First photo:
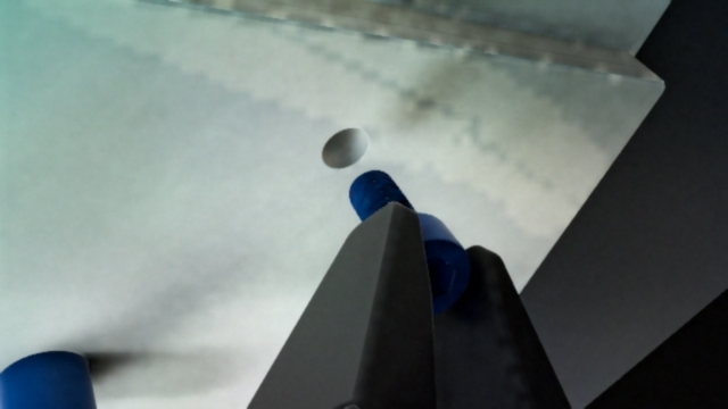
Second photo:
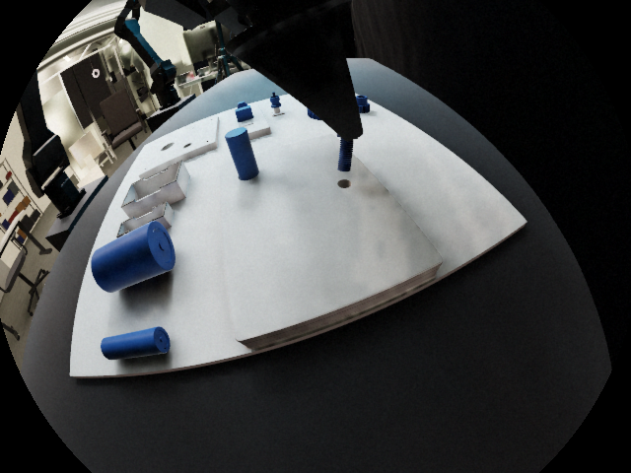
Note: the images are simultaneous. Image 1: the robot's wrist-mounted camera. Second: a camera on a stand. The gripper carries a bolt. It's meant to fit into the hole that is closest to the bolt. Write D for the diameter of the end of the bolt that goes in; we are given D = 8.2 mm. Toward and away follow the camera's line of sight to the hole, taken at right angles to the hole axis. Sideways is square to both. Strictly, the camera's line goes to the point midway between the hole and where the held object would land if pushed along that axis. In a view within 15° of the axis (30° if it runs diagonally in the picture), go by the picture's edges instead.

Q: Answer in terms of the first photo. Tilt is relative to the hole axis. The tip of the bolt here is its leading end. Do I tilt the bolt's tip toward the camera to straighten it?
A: Yes.
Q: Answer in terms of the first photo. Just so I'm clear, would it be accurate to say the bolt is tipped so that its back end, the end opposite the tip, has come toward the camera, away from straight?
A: Yes
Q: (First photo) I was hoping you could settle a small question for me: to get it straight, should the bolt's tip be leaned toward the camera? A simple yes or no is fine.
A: Yes
